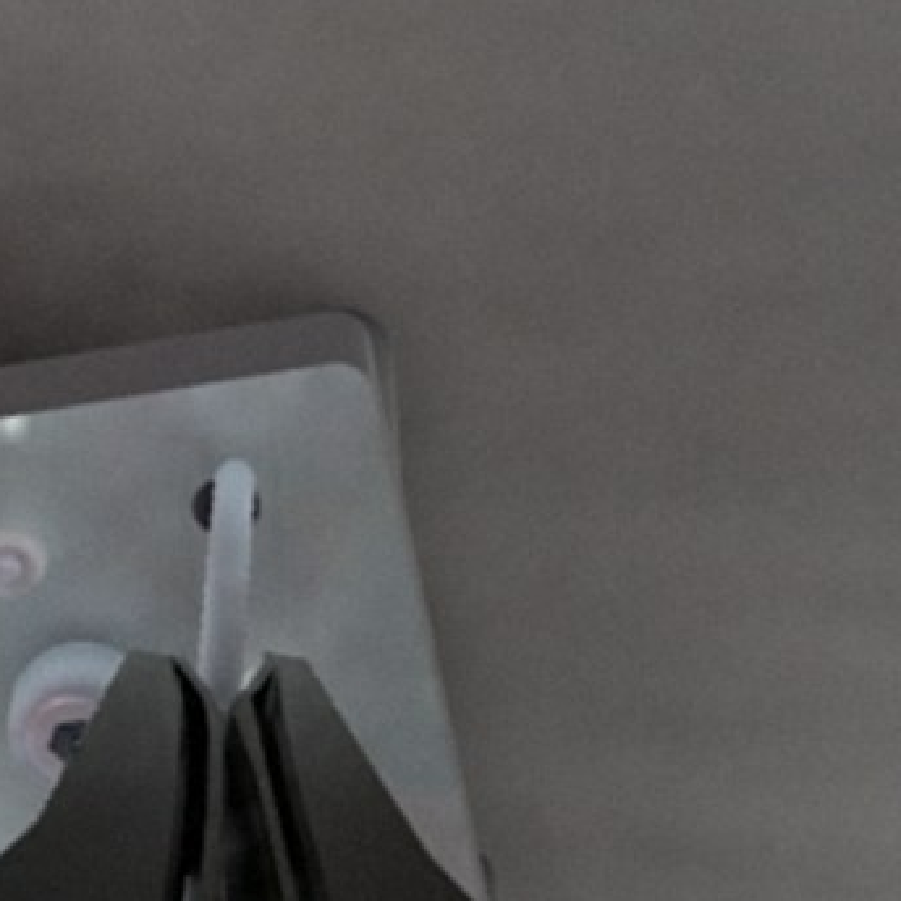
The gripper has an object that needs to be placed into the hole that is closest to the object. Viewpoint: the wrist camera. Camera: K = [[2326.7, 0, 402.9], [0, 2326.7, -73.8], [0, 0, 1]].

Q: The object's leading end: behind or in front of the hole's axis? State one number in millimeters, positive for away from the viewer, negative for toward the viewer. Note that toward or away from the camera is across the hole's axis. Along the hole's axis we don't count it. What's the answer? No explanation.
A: -4.9
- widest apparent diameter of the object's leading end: 41 px
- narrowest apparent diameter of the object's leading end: 35 px
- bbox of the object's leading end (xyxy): [214, 456, 255, 491]
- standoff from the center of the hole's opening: 2.3 mm
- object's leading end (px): [235, 474]
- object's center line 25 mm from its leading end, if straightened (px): [225, 659]
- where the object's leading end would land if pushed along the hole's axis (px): [235, 459]
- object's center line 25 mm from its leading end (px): [221, 661]
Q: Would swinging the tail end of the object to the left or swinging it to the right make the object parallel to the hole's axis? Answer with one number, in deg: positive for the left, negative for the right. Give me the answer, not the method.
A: -1
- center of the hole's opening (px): [226, 506]
